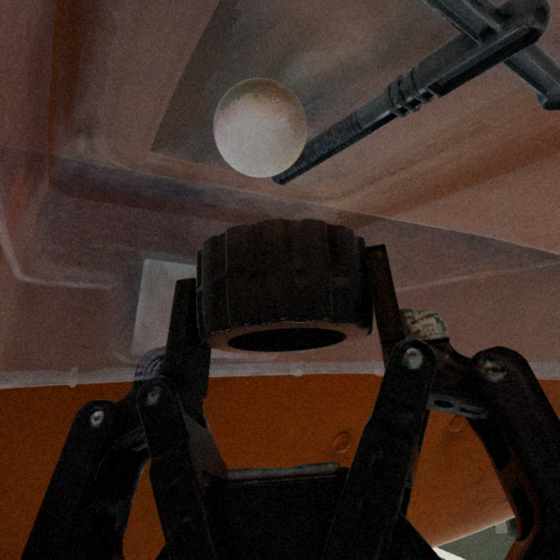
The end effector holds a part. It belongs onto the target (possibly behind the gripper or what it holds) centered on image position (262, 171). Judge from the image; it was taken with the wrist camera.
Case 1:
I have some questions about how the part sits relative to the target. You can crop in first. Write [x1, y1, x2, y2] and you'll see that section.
[160, 110, 410, 360]
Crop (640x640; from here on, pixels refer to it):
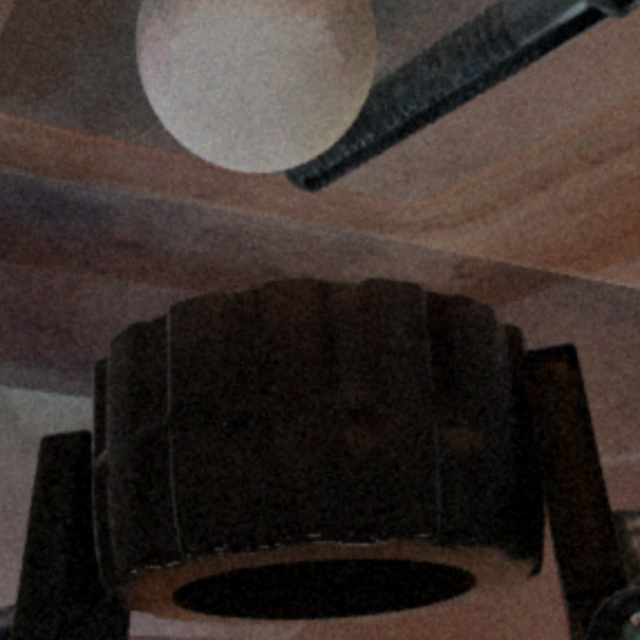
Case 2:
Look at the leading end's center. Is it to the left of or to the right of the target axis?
Right
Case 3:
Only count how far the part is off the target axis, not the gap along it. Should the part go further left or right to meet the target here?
left
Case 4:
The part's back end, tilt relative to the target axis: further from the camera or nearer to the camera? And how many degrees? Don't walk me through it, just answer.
Nearer, 6.4°
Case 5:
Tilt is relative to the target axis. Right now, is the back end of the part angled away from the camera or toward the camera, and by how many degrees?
Toward the camera, 6.4 degrees
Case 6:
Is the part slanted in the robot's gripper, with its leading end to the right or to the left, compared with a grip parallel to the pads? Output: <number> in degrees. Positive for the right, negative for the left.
2.4
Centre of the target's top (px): (262, 157)
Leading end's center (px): (311, 372)
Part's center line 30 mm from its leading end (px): (323, 581)
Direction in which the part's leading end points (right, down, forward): [-0.05, -0.94, 0.33]
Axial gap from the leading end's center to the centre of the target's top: 33.7 mm
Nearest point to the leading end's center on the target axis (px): (272, 374)
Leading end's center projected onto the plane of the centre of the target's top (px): (299, 155)
